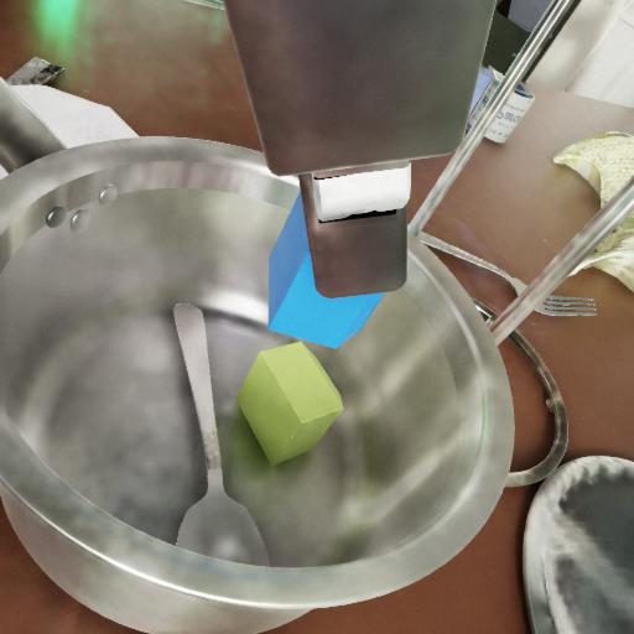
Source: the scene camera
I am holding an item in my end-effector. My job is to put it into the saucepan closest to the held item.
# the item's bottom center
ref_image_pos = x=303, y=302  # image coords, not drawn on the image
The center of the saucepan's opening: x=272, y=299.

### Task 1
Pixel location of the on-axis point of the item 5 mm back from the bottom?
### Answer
x=310, y=289

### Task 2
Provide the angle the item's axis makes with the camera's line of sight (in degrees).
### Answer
55

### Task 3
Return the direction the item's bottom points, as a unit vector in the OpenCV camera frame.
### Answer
[-0.41, 0.70, 0.58]

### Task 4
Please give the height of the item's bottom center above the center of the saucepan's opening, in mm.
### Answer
2.3

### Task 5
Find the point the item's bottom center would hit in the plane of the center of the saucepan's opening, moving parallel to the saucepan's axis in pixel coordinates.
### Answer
x=300, y=307

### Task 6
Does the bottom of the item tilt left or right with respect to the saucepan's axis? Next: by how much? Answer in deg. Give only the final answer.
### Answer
1° left

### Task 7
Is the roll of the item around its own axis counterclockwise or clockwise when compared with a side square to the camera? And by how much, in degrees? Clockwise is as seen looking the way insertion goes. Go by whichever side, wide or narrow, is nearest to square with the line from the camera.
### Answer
20° counterclockwise

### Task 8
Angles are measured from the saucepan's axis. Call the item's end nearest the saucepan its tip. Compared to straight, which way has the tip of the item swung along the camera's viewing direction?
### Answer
Toward the camera
